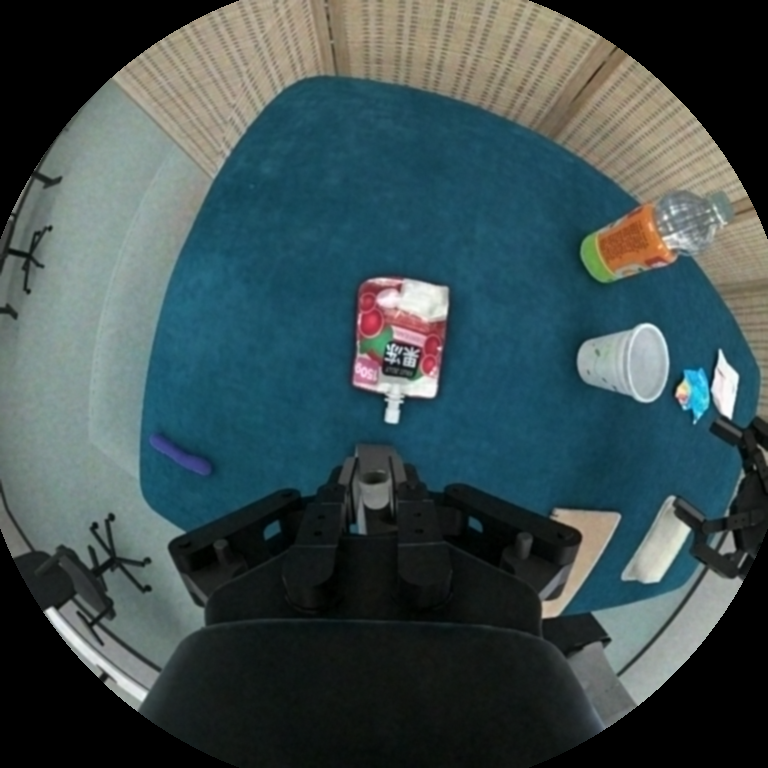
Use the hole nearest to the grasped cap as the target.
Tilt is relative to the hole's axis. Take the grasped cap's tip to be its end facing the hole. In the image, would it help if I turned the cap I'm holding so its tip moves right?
No

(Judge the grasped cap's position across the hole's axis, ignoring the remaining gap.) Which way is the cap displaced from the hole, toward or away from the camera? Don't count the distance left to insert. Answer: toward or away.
away

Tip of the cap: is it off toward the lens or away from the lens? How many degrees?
Away from the lens, 6°

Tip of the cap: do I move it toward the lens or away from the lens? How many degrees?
Toward the lens, 6°

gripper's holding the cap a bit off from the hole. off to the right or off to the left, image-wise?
to the left
